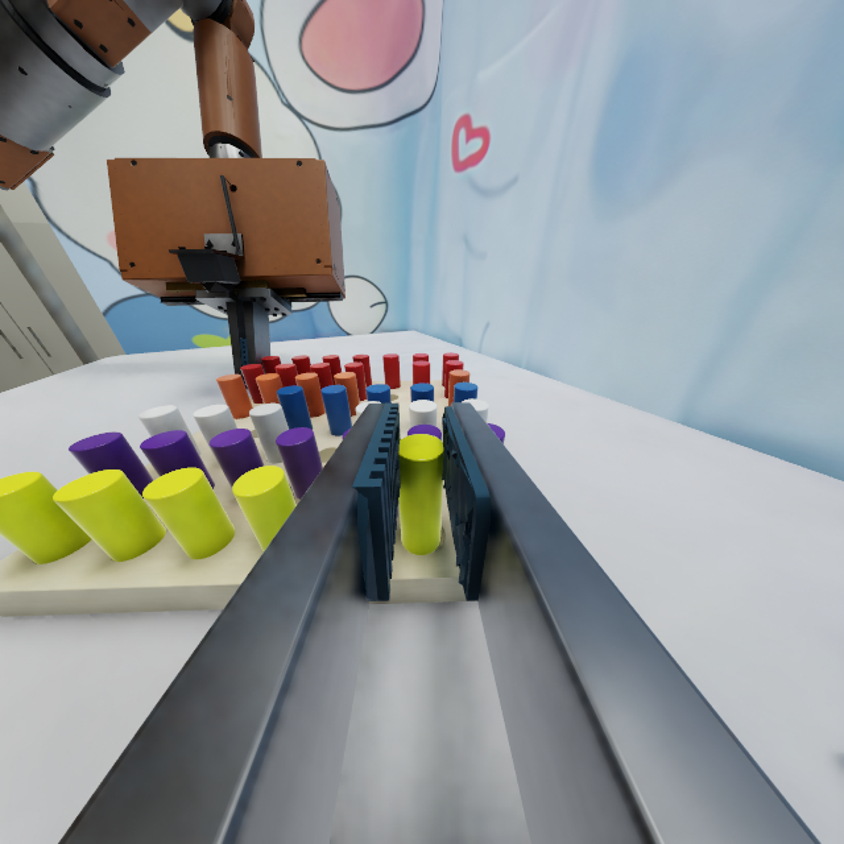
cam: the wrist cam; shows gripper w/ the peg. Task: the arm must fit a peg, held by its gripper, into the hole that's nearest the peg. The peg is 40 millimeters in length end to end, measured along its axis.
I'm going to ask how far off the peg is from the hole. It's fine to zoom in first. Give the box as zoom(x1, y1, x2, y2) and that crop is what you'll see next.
zoom(310, 420, 480, 590)
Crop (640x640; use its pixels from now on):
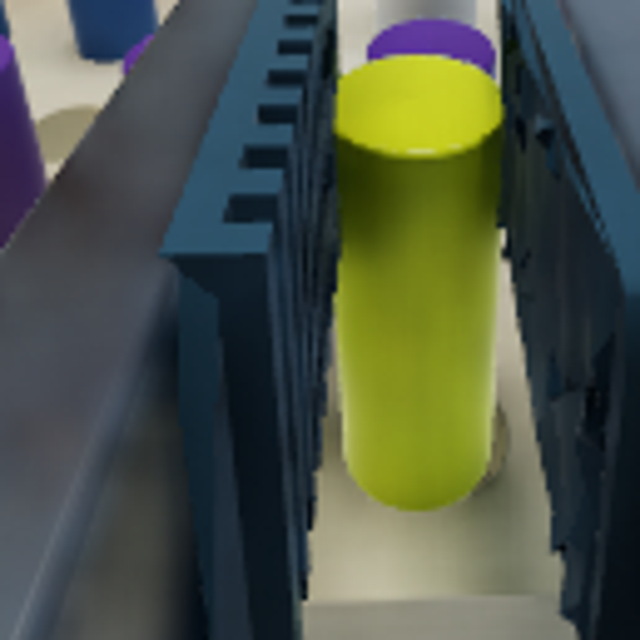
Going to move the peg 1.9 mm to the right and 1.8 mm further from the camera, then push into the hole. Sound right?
Yes. It's already straight, so go ahead.
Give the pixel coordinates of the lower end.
[417, 445]
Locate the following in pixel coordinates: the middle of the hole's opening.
[436, 432]
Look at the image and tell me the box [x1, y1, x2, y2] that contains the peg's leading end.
[344, 385, 491, 515]
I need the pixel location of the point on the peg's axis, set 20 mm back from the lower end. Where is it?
[416, 293]
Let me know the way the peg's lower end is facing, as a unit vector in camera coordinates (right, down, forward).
[0.00, 0.89, 0.46]
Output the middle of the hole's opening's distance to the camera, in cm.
10.2 cm
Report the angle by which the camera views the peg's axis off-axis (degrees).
37
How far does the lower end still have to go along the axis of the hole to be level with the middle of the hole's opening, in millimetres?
0.4 mm
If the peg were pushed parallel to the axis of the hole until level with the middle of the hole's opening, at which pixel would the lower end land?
[417, 448]
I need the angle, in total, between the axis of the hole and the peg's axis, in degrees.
1
